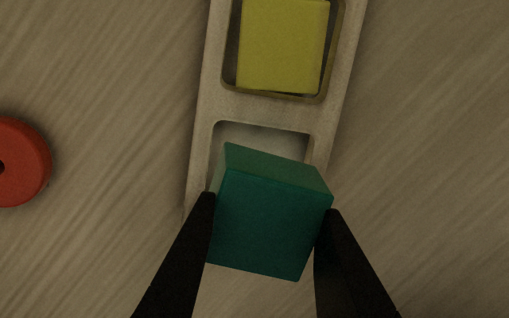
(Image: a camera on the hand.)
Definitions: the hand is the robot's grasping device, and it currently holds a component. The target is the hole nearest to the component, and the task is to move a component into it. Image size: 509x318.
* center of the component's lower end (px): [256, 193]
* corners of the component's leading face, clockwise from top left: [224, 139], [316, 165], [286, 242], [198, 221]
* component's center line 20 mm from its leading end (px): [263, 222]
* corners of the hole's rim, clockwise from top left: [214, 118], [316, 135], [295, 225], [200, 211]
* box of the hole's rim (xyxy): [200, 118, 316, 225]
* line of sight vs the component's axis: 27°
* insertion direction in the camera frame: [-0.03, -0.33, 0.94]
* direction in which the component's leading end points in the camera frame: [-0.09, -0.36, 0.93]
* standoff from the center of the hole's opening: 19 mm
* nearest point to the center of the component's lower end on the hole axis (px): [258, 193]
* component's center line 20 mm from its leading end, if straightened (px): [259, 220]
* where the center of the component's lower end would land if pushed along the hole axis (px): [255, 174]
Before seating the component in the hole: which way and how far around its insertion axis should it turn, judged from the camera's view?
counterclockwise 8°
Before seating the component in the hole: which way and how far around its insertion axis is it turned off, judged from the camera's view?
clockwise 8°
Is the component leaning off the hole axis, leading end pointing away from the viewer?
no
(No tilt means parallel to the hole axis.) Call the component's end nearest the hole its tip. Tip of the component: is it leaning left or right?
Left.
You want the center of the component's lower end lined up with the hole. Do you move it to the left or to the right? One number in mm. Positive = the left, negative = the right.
-1
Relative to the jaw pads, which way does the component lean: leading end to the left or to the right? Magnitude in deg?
0°
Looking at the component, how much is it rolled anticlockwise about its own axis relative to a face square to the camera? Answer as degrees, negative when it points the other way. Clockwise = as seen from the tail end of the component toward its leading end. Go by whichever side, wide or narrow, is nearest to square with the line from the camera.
-30
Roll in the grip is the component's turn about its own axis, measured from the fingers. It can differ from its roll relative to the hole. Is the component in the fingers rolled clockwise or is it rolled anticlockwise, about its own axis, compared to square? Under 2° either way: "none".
clockwise
